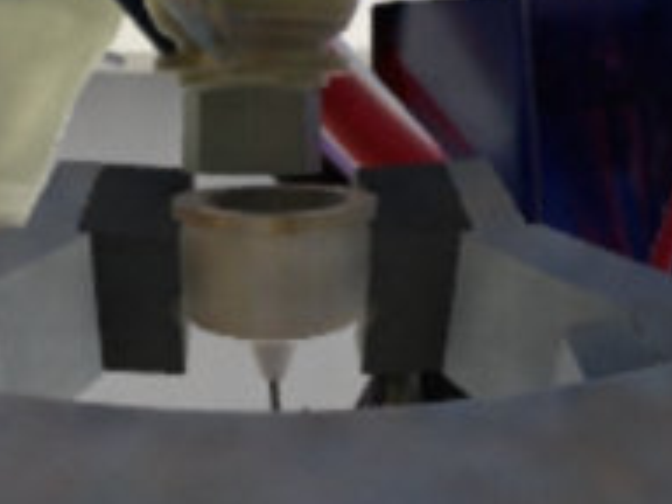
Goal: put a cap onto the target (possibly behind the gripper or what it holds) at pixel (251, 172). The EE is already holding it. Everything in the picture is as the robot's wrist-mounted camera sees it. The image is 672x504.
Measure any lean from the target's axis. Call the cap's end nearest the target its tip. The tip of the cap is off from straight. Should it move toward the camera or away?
away
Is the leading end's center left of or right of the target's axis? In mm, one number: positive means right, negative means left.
2.2
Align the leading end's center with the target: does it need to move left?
yes
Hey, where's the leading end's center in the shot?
(273, 198)
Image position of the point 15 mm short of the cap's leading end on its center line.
(273, 339)
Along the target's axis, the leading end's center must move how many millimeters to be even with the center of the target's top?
2.5 mm
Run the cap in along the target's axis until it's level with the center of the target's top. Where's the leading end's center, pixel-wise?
(273, 173)
